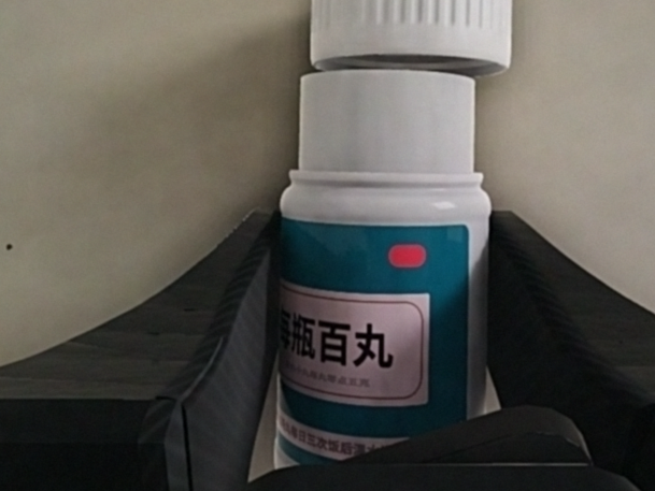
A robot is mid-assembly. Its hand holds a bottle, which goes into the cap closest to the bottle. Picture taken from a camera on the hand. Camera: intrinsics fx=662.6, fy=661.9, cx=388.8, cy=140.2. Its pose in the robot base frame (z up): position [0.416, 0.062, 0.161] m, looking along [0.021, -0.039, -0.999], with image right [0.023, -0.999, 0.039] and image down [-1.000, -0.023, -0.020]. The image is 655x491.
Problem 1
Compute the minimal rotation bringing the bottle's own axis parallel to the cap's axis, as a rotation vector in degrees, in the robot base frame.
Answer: [0, -1, 0]

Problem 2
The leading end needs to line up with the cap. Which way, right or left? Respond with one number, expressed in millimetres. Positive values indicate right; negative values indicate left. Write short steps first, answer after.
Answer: Leading end at (387, 81), cap at (409, 68)
Gap along the axis ≈ 2.7 mm
Pushed straight in, it lands at (388, 66)
Its miss has a component of 21.7 px left
Scale that way ≈ 5.61 px/mm
Offset = 21.7 / 5.61 = 3.9 mm
Final answer: 3.9

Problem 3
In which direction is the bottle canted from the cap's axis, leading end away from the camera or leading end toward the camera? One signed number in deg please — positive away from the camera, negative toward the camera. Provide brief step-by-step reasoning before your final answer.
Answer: Leading end at (387, 81)
50 mm back along its center line: (382, 366)
If it were straight, that would be at (381, 365)
The difference has a component of 0.8 px toward the camera
At about 1.83 px/mm, that's 0.8 / 1.83 = 0.4 mm
Its back end leans asin(0.4 / 50) = 0° that way
Final answer: 0

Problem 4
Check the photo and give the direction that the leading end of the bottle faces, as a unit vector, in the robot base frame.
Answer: [1.00, 0.00, -0.01]

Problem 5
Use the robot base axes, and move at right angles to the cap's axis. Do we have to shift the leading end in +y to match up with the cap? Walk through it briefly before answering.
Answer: Move right ≈ 3.9 mm, along [0.00, -1.00, 0.05]
Move away from the camera ≈ 1.9 mm, along [0.00, -0.05, -1.00]
y: 3.9 × -1.0 + 1.9 × -0.05 = -4.0 mm
Final answer: No
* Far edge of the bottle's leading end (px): (388, 90)
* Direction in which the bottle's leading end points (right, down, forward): [0.02, -1.00, 0.03]
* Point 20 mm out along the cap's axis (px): (407, 179)
